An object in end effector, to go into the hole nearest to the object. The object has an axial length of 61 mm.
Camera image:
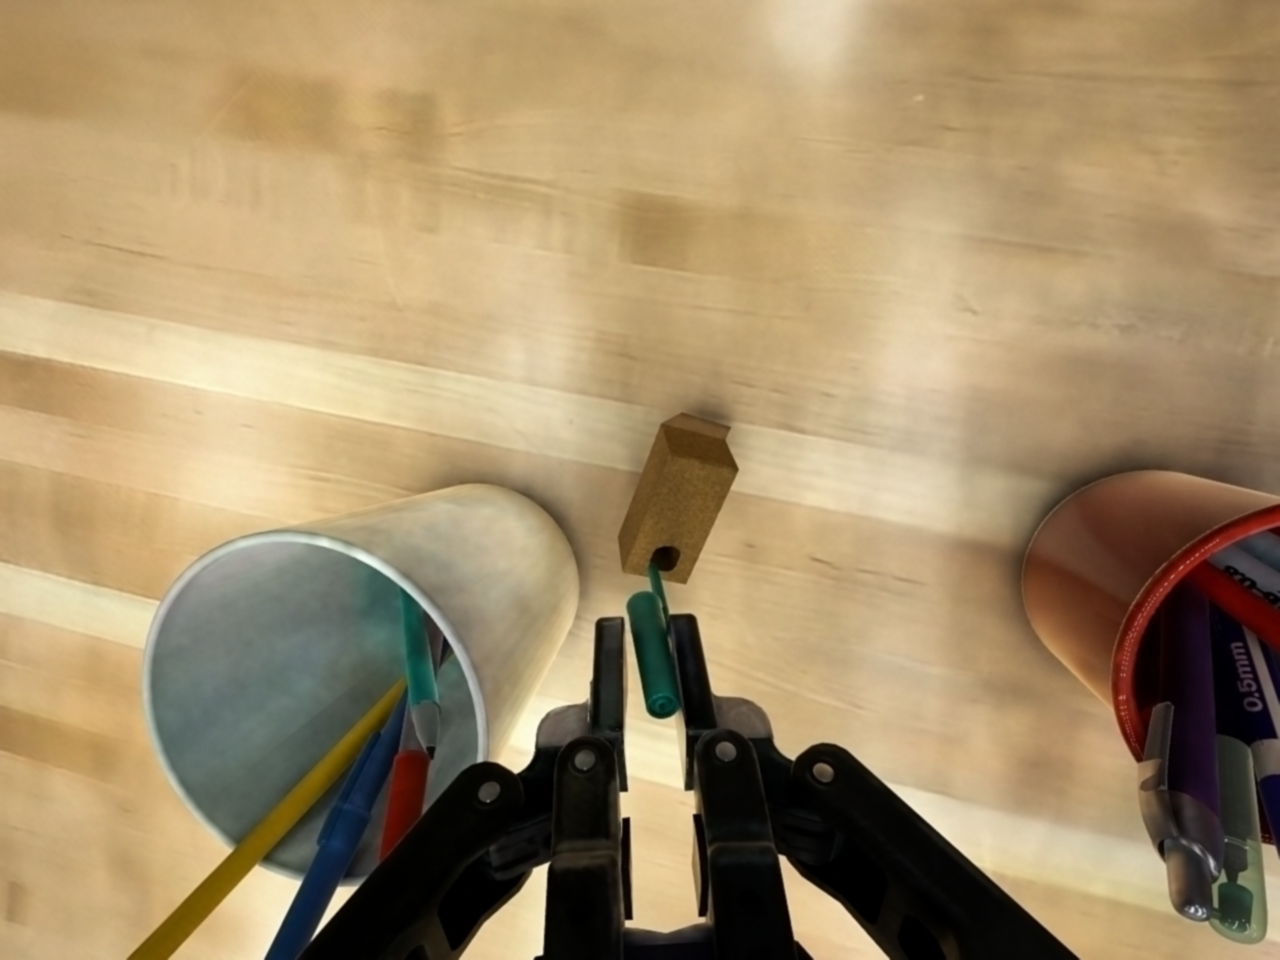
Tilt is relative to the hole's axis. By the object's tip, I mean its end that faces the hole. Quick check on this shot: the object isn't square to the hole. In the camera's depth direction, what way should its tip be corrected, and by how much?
Toward the camera, 7°
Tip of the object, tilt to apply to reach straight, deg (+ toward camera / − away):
7°
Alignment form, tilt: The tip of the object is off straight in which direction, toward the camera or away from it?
The tip is off straight by 7° away from the camera.
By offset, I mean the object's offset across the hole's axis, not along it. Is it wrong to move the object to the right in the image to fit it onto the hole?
No
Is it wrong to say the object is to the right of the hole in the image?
Yes
